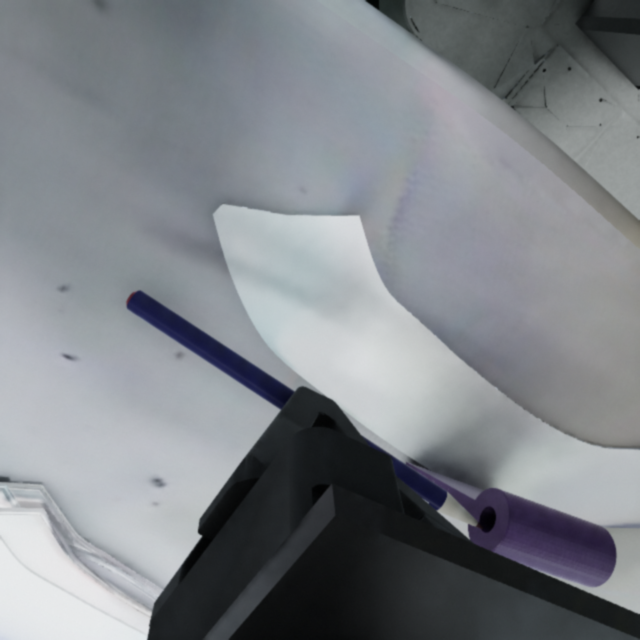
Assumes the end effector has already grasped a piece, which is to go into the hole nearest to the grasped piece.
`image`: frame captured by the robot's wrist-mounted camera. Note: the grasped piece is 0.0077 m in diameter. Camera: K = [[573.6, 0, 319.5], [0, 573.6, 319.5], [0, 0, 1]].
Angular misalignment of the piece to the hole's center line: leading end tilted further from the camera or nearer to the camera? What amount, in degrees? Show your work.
If it were straight, the piece would be seen about 54° from end-on
It's seen about 63° from end-on
Its back end leans 63 - 54 = 9° further from the camera, so its leading end points nearer to the camera
So: Nearer, 9°
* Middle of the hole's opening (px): (487, 519)
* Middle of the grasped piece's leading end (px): (483, 528)
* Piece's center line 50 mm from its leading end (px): (361, 448)
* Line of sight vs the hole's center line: 54°
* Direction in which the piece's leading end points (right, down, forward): [0.83, 0.55, 0.05]
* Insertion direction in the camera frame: [0.89, 0.37, 0.26]
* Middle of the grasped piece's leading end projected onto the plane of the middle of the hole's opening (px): (484, 528)
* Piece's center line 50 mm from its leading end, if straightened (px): (353, 484)
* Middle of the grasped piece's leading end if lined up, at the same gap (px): (486, 519)
